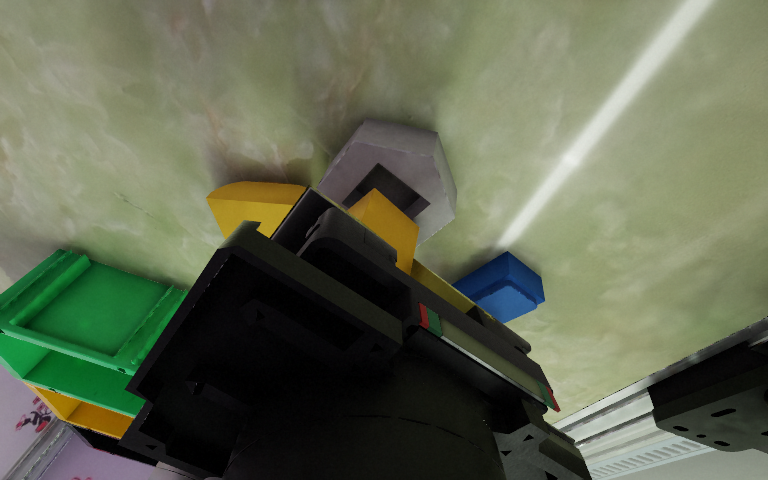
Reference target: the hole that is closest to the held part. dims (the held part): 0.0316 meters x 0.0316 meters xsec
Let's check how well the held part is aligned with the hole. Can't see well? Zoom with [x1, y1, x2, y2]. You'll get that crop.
[300, 130, 480, 310]
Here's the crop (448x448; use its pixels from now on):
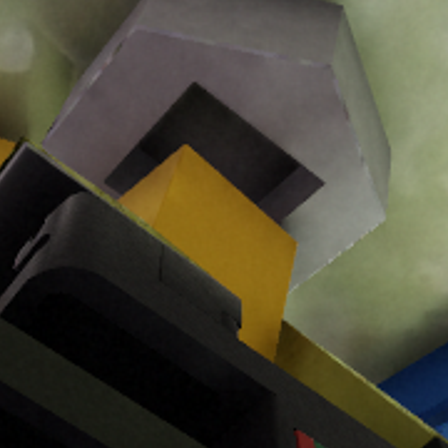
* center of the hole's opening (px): [211, 182]
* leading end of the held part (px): [192, 232]
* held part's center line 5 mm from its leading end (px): [187, 247]
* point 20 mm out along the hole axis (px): [190, 246]
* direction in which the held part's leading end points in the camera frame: [0.20, -0.66, 0.72]
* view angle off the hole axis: 38°
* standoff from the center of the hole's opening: 3 mm
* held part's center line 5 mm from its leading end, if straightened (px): [187, 248]
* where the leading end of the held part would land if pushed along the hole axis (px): [194, 224]
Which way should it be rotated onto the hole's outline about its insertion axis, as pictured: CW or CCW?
CCW
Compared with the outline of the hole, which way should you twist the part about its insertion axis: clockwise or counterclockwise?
Twist it counterclockwise.
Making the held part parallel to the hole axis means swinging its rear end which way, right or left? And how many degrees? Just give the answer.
0°
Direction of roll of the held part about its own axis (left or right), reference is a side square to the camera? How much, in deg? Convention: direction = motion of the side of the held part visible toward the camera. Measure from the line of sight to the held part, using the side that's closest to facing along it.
right, 27°
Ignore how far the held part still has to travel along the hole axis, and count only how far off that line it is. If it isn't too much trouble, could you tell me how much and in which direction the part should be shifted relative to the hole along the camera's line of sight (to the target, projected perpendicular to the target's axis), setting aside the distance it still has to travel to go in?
12 mm toward the camera
